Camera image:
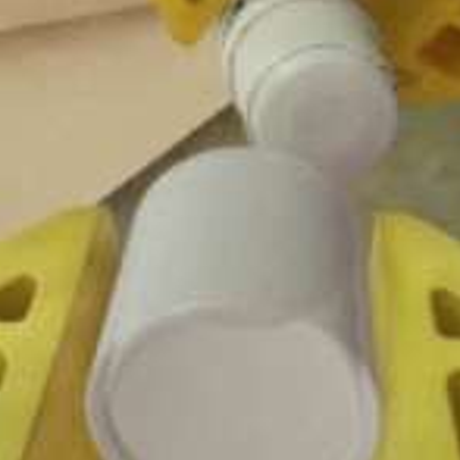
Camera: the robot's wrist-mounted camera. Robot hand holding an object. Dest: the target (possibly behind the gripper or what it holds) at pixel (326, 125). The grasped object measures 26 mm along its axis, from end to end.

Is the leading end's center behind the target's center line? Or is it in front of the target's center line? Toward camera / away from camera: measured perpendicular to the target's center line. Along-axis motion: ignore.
in front
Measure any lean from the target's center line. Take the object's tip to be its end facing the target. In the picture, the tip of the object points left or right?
right
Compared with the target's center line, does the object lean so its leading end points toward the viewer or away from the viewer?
away
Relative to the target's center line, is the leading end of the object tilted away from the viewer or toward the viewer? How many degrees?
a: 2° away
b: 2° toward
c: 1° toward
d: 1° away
a
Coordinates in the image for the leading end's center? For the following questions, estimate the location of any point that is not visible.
[245, 244]
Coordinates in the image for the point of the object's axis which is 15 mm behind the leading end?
[238, 335]
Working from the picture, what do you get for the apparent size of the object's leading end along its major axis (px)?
229 px
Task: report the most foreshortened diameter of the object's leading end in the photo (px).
189 px
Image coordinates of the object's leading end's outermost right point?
[360, 227]
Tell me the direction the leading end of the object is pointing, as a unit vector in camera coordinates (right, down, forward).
[0.09, -0.42, 0.90]
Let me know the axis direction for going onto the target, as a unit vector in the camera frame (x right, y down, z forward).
[-0.04, -0.43, 0.90]
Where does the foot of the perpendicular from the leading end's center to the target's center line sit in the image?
[367, 246]
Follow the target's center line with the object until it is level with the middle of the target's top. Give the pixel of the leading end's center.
[228, 123]
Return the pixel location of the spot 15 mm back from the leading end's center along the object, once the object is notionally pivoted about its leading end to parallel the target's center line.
[259, 336]
